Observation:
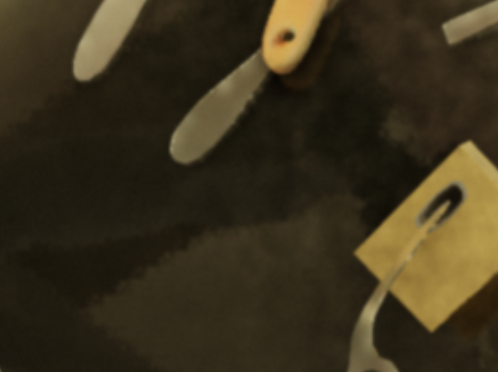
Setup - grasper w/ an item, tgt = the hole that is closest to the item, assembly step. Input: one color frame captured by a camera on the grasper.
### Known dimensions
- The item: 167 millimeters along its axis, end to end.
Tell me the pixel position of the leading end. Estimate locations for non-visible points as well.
(440, 208)
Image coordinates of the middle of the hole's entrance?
(441, 207)
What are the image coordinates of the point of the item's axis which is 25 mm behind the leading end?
(427, 231)
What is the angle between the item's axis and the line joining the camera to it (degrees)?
19
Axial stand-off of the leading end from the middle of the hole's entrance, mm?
Can't tell exactly when looking along the axis: about 0 to 9 mm. A look from the side would settle it.
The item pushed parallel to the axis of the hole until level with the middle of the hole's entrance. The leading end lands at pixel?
(441, 208)
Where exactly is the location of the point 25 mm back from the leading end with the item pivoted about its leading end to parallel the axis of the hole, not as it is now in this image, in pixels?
(429, 219)
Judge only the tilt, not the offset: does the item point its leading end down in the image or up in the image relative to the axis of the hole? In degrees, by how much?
9 degrees up
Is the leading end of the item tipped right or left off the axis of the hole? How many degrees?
2 degrees right
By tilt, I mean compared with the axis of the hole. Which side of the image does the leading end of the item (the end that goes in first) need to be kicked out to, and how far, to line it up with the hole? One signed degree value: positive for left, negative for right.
2°
